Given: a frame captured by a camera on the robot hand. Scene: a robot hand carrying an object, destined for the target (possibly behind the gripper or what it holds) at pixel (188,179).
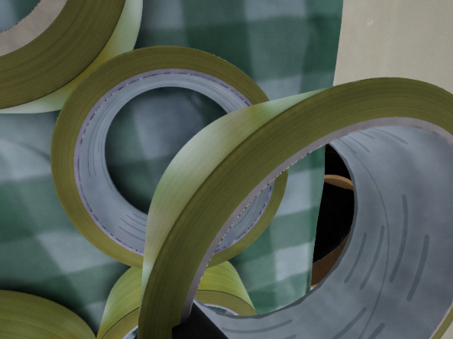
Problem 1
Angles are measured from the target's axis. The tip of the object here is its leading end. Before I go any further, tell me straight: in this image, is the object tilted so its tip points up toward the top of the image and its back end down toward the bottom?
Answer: No
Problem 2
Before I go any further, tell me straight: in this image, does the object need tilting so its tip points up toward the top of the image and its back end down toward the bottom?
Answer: Yes
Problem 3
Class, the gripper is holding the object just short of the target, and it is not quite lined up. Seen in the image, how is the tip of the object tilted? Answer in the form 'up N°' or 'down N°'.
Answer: down 3°
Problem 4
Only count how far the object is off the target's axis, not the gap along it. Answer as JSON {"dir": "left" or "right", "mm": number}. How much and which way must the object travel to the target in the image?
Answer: {"dir": "left", "mm": 28.5}
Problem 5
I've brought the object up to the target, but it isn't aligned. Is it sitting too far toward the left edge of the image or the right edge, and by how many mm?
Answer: The right edge, 28.5 mm
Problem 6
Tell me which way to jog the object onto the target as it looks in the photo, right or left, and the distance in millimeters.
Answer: Left, 28.5 millimeters
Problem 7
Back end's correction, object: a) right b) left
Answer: b
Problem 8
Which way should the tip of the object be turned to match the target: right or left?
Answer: Right
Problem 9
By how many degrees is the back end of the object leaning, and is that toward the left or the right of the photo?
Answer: 2°, toward the right.
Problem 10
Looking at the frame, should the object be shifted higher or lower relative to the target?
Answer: Higher
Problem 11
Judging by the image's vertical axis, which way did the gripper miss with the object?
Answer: Down
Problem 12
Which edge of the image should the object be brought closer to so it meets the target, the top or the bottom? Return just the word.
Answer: top
